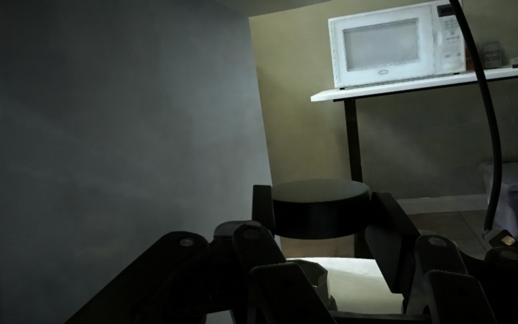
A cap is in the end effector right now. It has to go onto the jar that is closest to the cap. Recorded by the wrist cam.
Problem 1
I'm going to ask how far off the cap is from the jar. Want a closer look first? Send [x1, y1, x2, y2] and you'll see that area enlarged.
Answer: [228, 34, 518, 324]
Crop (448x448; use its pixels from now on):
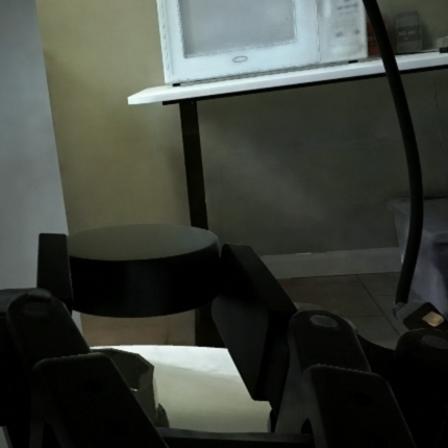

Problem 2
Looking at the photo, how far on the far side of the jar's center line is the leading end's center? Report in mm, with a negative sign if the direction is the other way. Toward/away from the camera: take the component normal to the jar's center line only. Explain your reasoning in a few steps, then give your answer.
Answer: Leading end at (136, 291), jar at (86, 376)
Gap along the axis ≈ 23.3 mm
Pushed straight on, it lands at (146, 371)
Its miss has a component of 1.3 px toward the camera
Scale that way ≈ 1.6 px/mm
Offset = 1.3 / 1.6 = 0.8 mm
Answer: -0.8

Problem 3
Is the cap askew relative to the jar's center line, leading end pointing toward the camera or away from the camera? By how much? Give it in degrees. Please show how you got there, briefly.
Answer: If it were straight, the cap would be seen about 71° from end-on
It's seen about 73° from end-on
Its top leans 73 - 71 = 2° away from the camera, so its leading end points toward the camera
Answer: toward, 2 degrees

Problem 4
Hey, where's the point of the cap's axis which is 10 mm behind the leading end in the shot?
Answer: (134, 255)

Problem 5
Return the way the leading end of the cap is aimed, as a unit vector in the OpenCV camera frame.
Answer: [0.08, 0.98, 0.15]

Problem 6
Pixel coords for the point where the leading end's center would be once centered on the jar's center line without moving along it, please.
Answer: (75, 297)

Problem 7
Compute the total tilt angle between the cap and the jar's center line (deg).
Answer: 3 degrees
